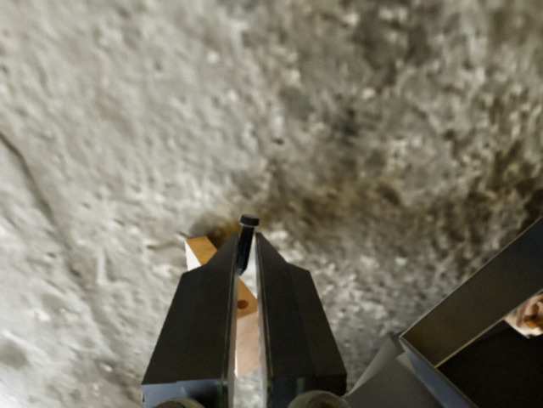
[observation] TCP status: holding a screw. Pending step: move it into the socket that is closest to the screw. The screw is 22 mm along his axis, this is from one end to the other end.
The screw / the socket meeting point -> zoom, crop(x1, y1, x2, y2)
crop(170, 200, 350, 380)
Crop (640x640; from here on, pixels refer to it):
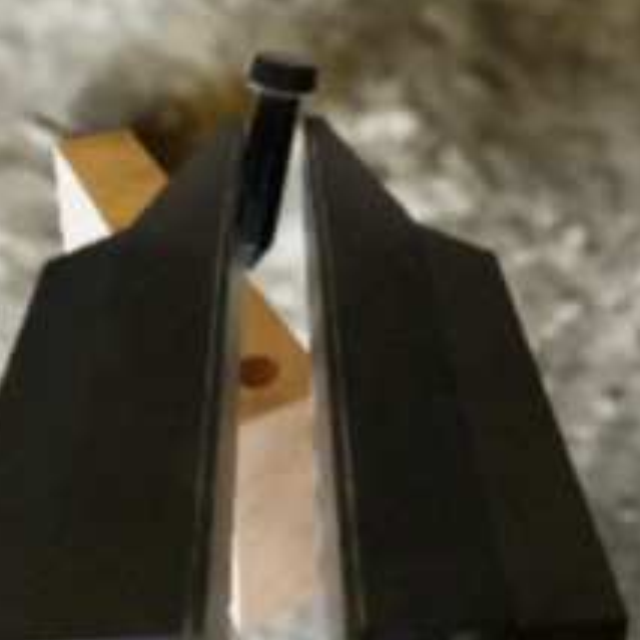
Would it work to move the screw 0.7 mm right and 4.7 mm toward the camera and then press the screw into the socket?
No. That move goes the wrong way. Swing the screw's tail end 12° left and 12° toward the camera, pivoting on its leading end. Move the screw 0.7 mm right and 4.7 mm away from the camera. Then push it straight in.
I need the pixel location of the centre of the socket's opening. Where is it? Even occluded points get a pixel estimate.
(256, 371)
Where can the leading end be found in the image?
(246, 268)
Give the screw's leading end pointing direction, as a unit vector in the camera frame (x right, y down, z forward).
[-0.19, 0.98, 0.11]
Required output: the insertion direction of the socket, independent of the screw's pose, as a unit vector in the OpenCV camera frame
[-0.02, 0.94, 0.33]
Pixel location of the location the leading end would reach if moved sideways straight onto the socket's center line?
(252, 242)
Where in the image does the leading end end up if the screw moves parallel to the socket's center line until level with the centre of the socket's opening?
(250, 402)
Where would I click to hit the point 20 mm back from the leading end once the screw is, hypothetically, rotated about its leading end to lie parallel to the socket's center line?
(241, 88)
